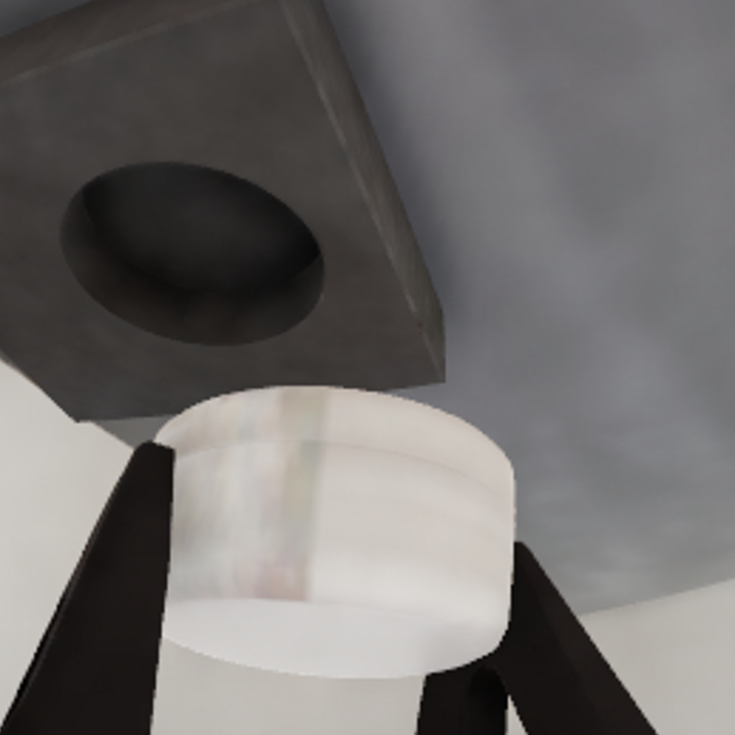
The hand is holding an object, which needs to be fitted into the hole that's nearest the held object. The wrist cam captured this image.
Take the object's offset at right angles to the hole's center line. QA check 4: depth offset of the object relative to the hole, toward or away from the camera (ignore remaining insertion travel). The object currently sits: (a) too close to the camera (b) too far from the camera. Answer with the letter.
a

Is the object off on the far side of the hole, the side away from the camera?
No

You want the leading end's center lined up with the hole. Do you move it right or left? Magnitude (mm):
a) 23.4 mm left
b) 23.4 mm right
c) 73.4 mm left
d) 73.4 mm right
a

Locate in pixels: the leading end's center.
(331, 477)

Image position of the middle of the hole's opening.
(189, 265)

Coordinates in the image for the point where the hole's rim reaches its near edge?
(195, 164)

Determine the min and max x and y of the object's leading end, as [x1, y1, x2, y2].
[155, 379, 513, 541]

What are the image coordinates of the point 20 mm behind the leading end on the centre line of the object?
(315, 642)

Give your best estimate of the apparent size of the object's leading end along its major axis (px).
360 px

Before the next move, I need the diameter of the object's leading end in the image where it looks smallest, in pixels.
159 px

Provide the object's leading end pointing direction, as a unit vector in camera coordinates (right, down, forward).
[0.10, -0.70, 0.71]

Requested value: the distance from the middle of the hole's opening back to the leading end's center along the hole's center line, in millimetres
38.0 mm

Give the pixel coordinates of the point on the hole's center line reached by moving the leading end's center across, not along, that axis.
(136, 484)

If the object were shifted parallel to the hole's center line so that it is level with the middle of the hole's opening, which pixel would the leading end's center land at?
(349, 240)
